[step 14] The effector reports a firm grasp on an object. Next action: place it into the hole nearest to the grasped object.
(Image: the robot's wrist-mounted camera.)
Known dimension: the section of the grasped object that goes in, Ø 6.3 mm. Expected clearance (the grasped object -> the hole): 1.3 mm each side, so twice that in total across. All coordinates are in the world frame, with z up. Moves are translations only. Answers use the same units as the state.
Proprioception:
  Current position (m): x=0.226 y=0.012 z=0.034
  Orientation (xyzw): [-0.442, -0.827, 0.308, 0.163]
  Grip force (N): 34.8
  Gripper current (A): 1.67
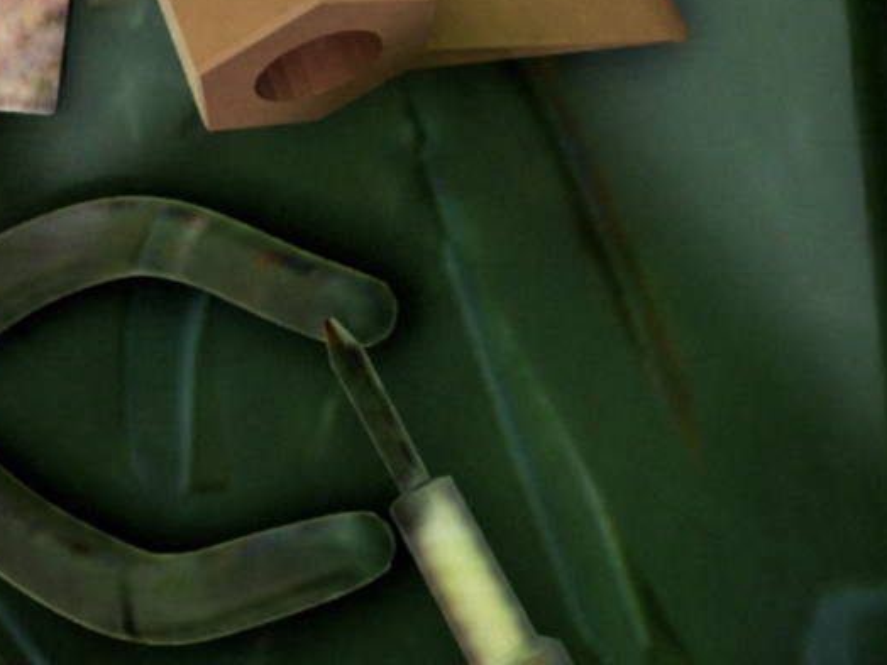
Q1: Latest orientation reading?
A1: [-0.442, -0.827, 0.308, 0.163]
